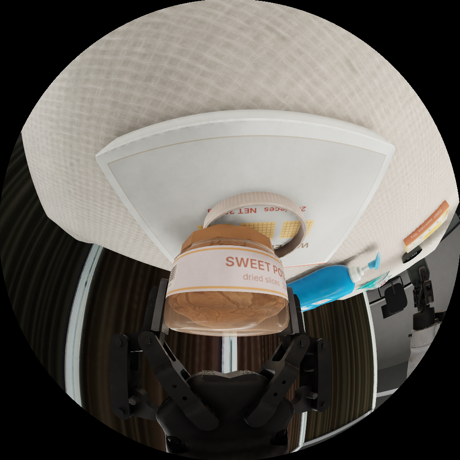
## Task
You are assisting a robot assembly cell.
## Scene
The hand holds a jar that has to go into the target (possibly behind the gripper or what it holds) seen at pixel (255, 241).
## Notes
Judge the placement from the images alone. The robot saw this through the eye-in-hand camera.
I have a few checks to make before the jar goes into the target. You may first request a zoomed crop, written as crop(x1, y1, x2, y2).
crop(110, 140, 390, 420)
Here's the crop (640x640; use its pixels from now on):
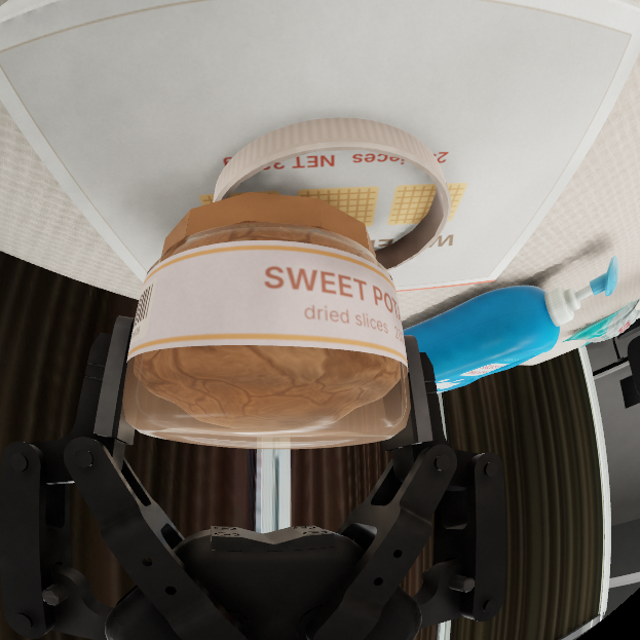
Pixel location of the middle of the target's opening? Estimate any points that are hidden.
(333, 232)
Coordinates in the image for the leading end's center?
(269, 263)
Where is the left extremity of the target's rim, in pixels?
(220, 236)
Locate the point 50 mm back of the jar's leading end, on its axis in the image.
(266, 402)
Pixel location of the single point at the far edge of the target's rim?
(327, 282)
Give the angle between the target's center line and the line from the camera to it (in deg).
57 degrees
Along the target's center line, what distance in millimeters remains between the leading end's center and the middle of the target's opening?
4.9 mm
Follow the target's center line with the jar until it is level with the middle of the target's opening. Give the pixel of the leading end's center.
(270, 251)
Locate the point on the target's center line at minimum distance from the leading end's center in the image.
(334, 244)
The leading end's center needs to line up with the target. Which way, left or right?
right
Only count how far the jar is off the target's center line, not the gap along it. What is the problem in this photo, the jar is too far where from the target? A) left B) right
A
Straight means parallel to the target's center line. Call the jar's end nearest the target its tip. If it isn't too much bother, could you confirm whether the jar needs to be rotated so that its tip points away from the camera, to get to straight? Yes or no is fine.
No
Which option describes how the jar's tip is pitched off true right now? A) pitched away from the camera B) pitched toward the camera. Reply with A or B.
A
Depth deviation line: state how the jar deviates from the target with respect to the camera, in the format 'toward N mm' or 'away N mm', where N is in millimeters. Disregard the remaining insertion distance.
away 10.9 mm
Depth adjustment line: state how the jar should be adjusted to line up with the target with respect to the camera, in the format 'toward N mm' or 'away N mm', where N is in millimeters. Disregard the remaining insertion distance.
toward 10.9 mm
